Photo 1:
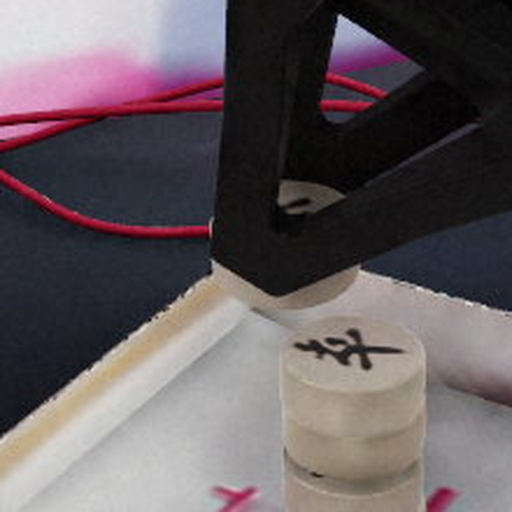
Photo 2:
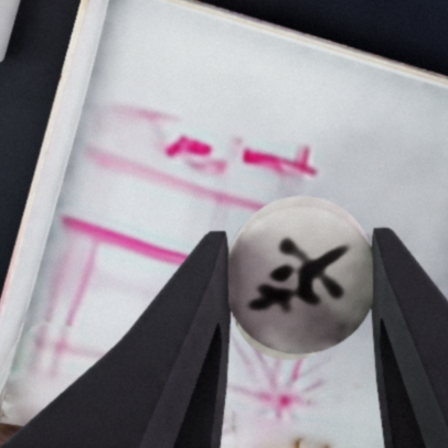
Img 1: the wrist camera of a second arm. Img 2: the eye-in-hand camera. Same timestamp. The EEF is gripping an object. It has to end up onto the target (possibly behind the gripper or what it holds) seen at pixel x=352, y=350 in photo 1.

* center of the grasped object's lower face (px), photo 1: (286, 268)
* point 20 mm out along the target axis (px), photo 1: (356, 253)
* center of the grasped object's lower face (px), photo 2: (301, 264)
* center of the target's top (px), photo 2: (294, 301)
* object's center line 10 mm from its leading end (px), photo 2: (301, 280)
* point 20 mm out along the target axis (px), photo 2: (305, 339)
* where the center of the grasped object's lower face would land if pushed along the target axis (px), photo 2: (293, 244)
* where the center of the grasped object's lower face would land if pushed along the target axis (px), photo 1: (285, 340)

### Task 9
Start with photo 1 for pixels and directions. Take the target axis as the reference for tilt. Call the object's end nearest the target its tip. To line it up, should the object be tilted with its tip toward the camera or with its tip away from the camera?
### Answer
Tilt it 6° with its tip toward the camera.

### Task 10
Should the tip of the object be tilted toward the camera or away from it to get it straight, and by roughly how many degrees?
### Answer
Toward the camera, 6°

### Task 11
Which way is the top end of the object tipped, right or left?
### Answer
It's tipped left.

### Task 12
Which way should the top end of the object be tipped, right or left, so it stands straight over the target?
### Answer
It should be tipped right.

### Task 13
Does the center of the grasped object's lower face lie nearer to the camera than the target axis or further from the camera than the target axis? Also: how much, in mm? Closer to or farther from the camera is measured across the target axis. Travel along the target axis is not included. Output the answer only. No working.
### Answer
further, 2.7 mm

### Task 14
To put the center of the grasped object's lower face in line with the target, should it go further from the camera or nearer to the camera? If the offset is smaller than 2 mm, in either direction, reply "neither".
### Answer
nearer

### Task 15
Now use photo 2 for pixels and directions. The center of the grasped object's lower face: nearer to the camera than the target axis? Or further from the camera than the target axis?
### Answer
nearer

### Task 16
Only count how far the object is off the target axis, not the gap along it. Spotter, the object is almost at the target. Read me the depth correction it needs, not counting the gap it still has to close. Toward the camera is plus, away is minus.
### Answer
-12.0 mm
